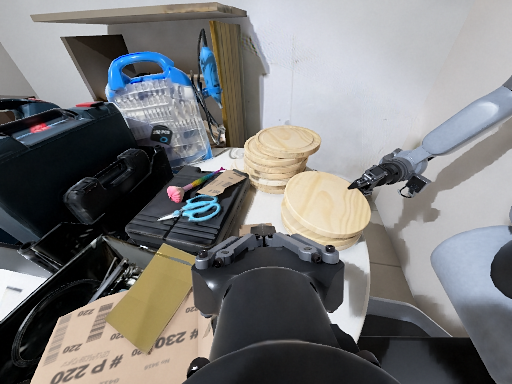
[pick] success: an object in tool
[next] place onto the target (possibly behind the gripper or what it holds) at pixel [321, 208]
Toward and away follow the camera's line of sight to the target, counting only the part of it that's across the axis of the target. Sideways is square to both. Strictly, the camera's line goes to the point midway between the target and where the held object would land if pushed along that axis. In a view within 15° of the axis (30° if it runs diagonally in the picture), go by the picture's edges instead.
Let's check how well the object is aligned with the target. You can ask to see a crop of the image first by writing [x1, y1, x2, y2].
[260, 140, 420, 300]
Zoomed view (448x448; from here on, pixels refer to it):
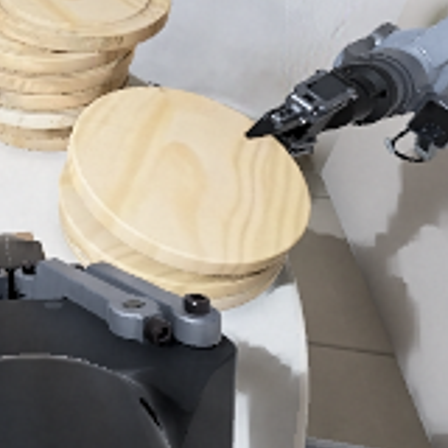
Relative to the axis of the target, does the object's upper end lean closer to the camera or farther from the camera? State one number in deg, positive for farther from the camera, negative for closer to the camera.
-1
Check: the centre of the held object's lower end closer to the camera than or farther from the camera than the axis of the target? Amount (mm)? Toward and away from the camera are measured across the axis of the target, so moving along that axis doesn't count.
Unclear from this view: probably between 10.0 mm closer and 6.0 mm farther. A closer look or another angle would help.
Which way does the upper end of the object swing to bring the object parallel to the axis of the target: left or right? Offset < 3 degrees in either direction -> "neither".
Left
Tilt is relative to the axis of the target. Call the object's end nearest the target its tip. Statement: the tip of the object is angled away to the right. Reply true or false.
false
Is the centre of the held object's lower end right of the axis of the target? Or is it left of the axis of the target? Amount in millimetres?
Hard to tell from this view: somewhere between 4.0 mm left and 6.0 mm right. I'd look again from closer, or from another side.
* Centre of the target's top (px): (171, 191)
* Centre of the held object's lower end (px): (180, 175)
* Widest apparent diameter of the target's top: 240 px
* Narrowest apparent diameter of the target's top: 154 px
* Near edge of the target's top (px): (147, 276)
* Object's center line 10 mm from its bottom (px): (184, 167)
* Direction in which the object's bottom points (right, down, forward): [-0.11, 0.70, 0.70]
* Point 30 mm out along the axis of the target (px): (177, 166)
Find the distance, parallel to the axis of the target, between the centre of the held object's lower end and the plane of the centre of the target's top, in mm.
Can't tell exactly from this far: about 4 to 56 mm. A closer look would help.
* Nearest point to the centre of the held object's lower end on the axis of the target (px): (175, 175)
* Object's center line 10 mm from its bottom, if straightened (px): (182, 167)
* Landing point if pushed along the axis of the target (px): (176, 191)
